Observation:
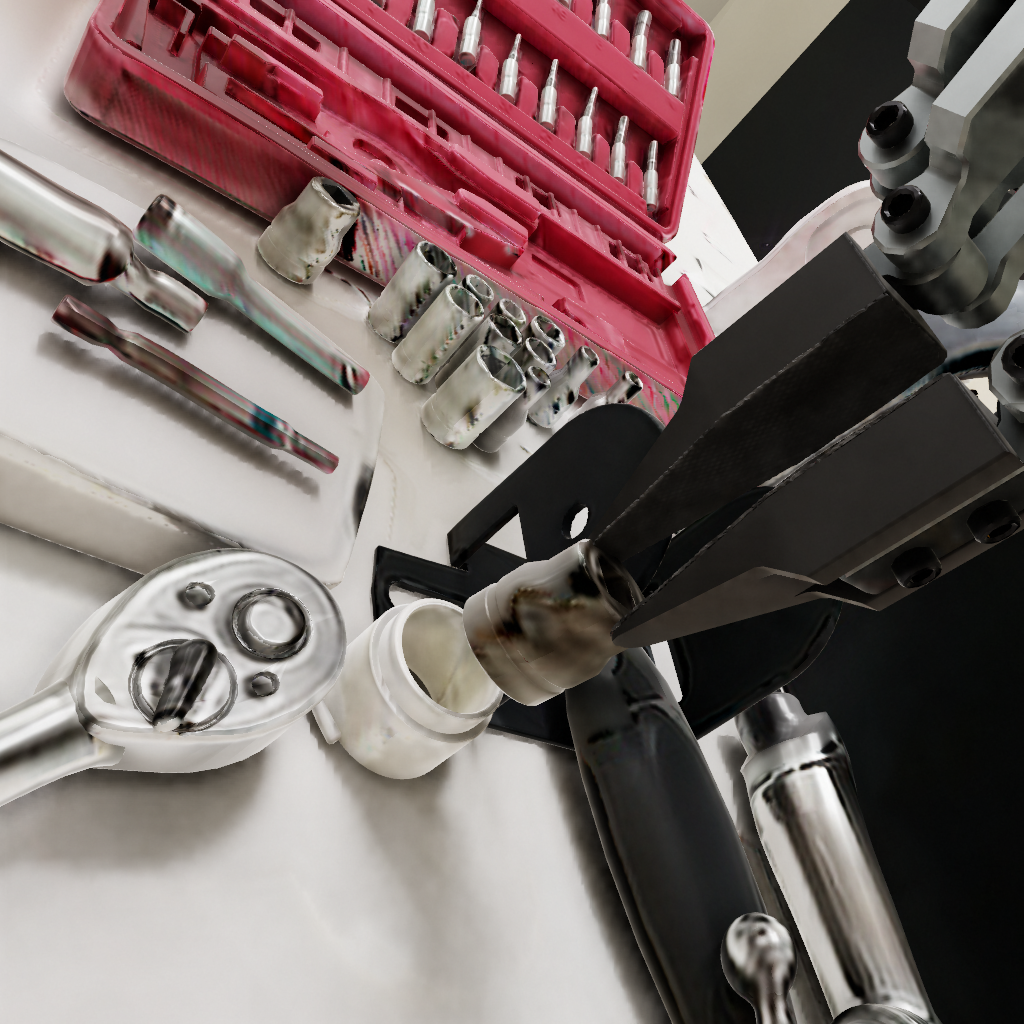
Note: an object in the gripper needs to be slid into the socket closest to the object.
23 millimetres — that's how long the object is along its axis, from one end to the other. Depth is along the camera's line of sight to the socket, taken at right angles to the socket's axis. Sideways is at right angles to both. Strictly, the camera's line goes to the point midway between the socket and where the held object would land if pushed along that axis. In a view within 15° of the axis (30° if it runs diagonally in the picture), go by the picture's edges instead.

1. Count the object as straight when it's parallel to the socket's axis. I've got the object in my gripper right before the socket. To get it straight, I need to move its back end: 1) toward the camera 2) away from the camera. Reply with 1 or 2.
1
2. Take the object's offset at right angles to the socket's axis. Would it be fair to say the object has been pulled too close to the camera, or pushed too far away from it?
pulled
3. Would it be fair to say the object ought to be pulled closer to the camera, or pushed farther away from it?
pushed
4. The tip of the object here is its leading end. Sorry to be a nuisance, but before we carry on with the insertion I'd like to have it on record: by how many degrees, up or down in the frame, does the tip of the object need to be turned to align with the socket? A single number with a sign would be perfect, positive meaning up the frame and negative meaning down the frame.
-8°
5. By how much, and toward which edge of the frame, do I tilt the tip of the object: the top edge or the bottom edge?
8° toward the bottom edge
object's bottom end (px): (502, 651)
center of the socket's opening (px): (452, 657)
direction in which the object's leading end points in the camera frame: [-0.75, 0.52, 0.41]
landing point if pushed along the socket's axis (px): (464, 683)
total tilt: 11 degrees
